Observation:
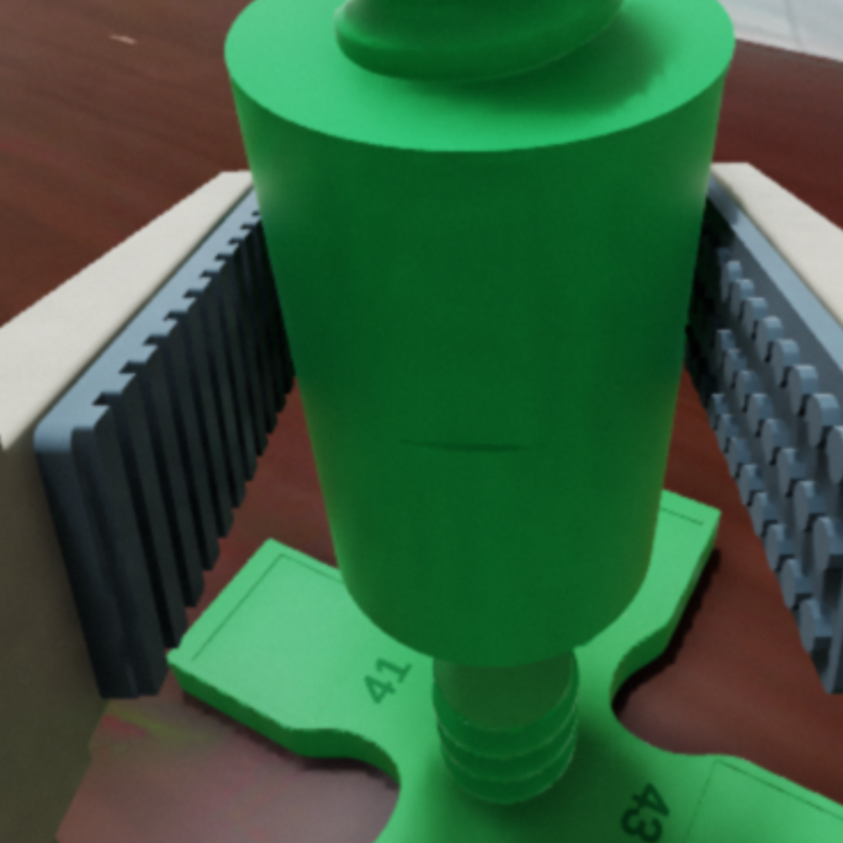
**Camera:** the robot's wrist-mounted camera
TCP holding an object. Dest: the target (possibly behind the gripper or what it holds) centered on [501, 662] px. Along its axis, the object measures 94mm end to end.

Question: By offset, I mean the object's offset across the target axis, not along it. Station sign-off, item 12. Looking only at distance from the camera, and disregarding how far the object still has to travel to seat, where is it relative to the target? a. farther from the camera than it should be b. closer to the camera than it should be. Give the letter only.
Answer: a

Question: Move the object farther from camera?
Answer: No

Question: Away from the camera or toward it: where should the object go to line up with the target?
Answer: Toward it
